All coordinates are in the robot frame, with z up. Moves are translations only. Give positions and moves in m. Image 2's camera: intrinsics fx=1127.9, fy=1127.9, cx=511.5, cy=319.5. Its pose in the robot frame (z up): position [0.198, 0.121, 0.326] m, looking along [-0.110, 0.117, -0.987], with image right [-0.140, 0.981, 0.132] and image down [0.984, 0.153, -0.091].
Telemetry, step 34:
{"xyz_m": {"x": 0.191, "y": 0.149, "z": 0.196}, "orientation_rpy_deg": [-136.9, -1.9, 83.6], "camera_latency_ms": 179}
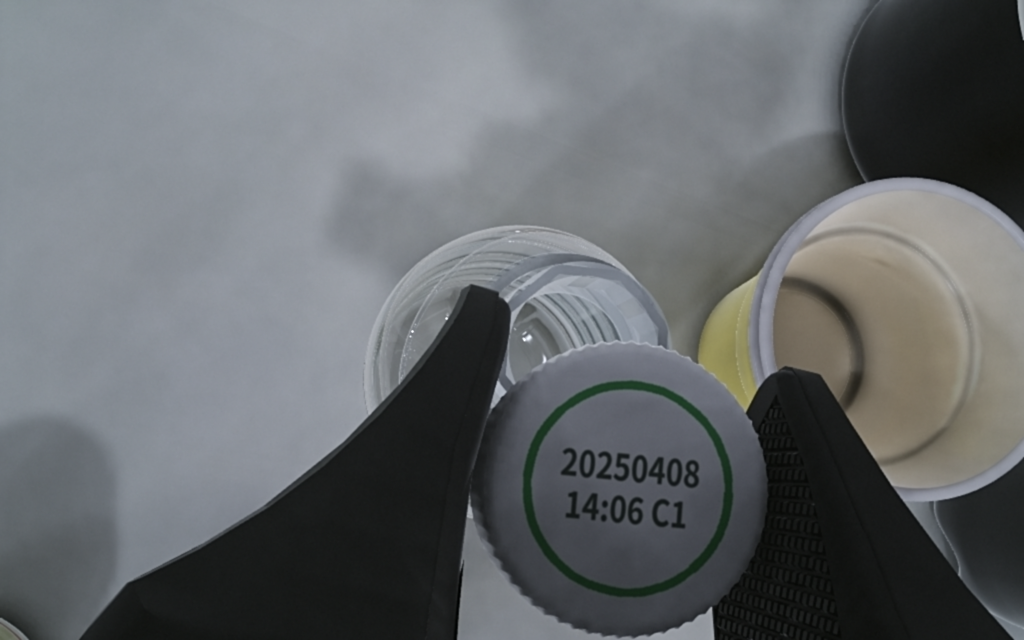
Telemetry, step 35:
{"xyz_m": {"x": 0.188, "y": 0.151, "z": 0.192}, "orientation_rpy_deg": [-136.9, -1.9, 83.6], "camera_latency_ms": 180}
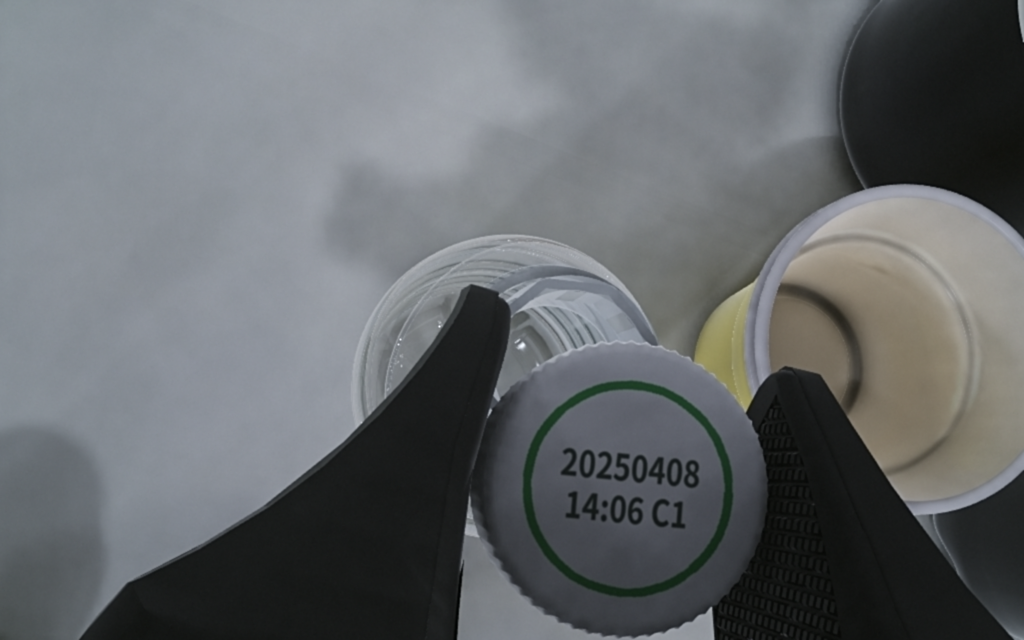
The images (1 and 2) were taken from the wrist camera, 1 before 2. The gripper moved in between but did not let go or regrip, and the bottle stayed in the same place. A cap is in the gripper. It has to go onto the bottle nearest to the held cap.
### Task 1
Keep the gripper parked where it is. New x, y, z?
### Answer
{"x": 0.188, "y": 0.151, "z": 0.192}

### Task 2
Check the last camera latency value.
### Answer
180 ms

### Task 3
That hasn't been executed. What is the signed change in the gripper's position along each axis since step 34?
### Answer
{"x": -0.003, "y": 0.002, "z": -0.004}
